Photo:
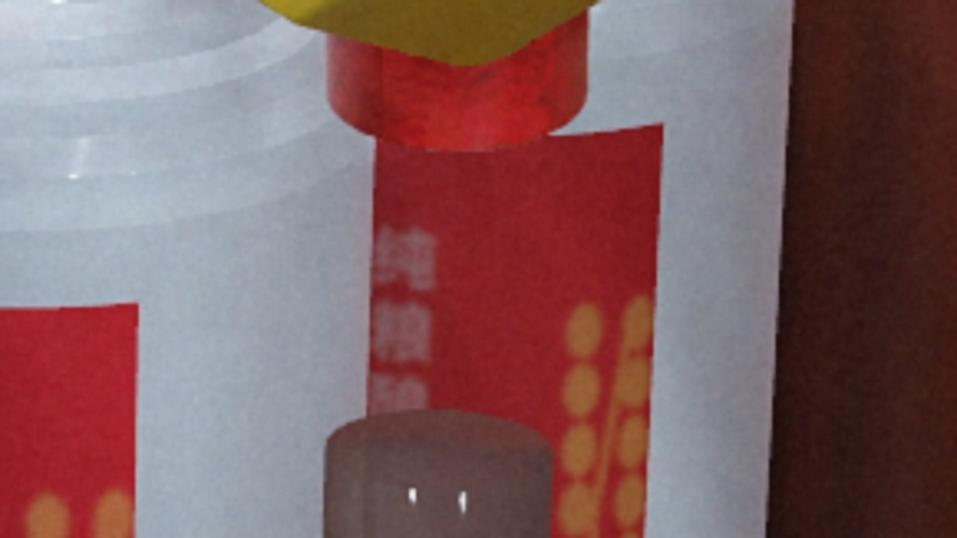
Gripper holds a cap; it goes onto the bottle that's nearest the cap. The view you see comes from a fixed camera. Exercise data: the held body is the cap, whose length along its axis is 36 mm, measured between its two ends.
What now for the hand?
Swing the cap's top 8 degrees away from the viewer, pivoting on its leading end. Then slide it straight on.
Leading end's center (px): (456, 98)
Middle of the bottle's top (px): (439, 449)
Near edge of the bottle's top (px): (437, 492)
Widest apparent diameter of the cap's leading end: 263 px
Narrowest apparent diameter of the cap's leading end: 115 px
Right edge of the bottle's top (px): (554, 453)
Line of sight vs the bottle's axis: 69 degrees
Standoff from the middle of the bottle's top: 29.6 mm
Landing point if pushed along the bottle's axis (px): (444, 448)
